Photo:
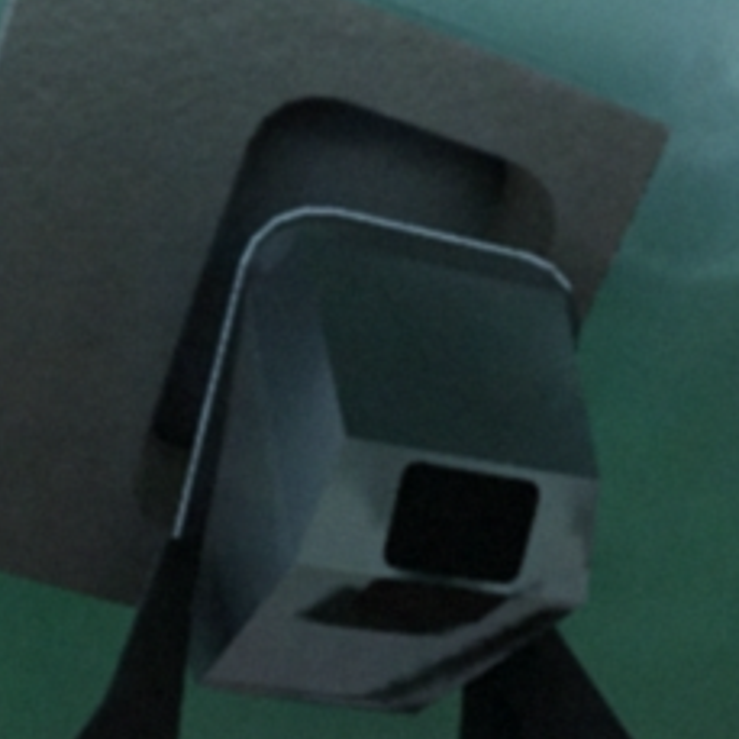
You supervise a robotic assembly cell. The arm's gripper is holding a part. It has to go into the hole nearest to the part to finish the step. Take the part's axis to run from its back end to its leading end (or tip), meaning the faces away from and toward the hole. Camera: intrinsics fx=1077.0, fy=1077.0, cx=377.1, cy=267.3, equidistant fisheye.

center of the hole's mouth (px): [337, 362]
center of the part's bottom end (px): [357, 463]
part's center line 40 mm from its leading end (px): [396, 660]
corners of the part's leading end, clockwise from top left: [259, 188], [591, 266], [432, 667], [153, 627]
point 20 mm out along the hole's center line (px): [354, 430]
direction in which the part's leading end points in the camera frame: [-0.12, -0.37, 0.92]
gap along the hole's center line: 10.8 mm
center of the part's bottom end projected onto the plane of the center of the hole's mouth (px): [348, 426]
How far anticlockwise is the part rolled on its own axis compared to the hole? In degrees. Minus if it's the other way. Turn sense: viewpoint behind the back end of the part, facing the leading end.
6
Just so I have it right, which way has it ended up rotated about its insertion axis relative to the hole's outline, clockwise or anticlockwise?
Anticlockwise
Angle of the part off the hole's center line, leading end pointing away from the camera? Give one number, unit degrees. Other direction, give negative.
-1
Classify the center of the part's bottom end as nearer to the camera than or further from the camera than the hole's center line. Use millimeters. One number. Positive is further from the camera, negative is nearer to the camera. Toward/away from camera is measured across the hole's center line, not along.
10.5
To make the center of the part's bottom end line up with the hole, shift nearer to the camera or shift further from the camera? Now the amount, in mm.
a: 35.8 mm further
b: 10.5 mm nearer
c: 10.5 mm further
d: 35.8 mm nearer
b
